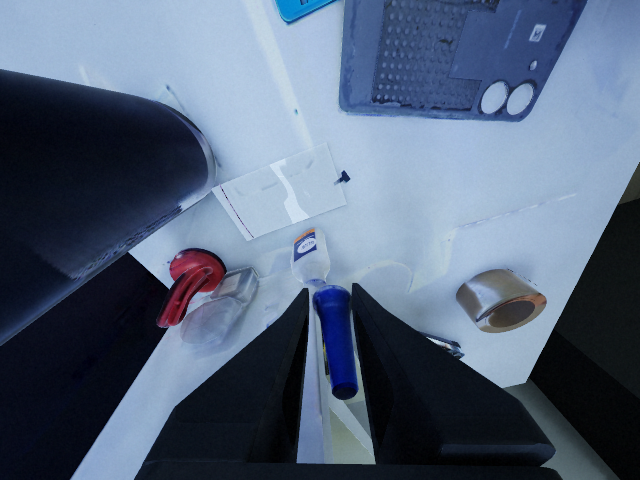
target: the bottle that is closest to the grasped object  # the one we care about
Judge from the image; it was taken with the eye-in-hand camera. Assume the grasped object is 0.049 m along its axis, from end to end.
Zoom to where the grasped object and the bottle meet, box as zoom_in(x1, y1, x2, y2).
zoom_in(220, 190, 460, 430)
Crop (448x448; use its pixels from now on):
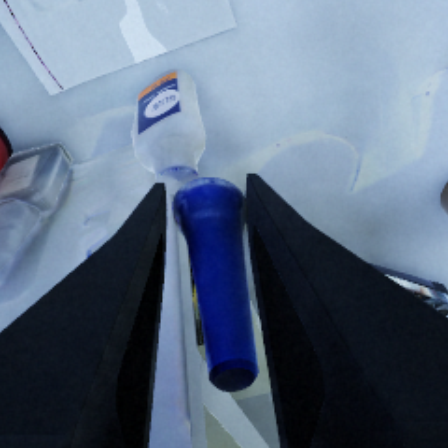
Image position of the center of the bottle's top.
(177, 180)
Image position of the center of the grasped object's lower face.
(208, 203)
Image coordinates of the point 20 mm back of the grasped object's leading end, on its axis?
(216, 256)
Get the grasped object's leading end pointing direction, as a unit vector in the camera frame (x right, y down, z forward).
[-0.05, -0.42, 0.91]
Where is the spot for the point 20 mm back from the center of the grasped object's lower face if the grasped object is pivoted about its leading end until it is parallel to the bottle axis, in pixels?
(218, 262)
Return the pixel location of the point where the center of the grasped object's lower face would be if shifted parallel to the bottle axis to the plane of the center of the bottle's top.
(198, 142)
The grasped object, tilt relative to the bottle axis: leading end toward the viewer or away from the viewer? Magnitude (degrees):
away, 6.7°
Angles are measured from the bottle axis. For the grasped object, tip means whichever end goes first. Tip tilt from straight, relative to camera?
6.7° away from the camera.
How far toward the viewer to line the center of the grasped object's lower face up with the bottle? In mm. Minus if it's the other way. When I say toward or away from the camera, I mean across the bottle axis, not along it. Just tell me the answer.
-18.8
